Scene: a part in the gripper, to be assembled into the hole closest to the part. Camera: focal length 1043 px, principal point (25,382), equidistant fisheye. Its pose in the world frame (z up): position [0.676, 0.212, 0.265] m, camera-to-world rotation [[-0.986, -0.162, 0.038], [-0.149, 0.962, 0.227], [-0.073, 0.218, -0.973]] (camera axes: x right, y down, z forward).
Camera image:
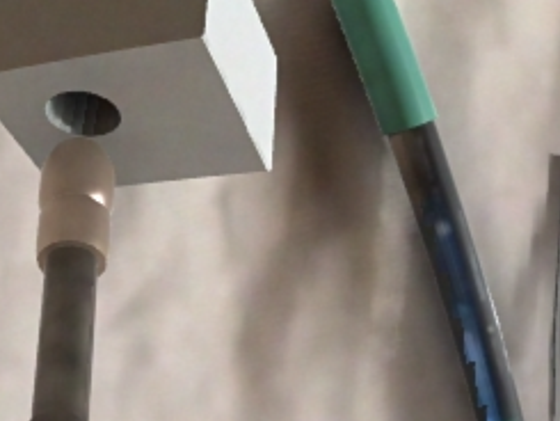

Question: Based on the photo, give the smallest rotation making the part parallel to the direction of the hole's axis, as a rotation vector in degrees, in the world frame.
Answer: [-11, 2, -4]
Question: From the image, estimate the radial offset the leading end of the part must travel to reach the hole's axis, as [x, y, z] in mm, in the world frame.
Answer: [0.5, -1.6, 2.4]
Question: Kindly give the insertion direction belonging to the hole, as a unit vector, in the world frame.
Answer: [0.00, -0.83, -0.56]
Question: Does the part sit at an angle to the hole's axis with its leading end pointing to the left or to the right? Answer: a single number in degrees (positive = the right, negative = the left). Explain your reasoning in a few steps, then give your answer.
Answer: Leading end at (79,152)
50 mm back along its center line: (62,387)
If it were straight, that would be at (35,410)
The difference has a component of 22.5 px to the right
At about 6.38 px/mm, that's 22.5 / 6.38 = 3.5 mm
Its rear end leans asin(3.5 / 50) = 4° that way, so its leading end points to the left
Final answer: -4
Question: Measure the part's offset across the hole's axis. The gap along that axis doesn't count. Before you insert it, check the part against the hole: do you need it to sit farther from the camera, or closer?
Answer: Closer
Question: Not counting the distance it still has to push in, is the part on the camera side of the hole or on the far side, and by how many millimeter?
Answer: On the far side, 2.9 mm.
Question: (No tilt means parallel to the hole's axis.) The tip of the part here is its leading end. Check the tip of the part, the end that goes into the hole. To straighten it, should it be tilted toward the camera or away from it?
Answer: Toward the camera
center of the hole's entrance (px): (83,114)
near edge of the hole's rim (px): (86,91)
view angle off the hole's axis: 54°
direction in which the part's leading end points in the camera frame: [0.08, -0.84, 0.53]
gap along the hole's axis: 6.6 mm
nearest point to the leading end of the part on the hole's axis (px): (78,143)
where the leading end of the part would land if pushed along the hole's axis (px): (84,123)
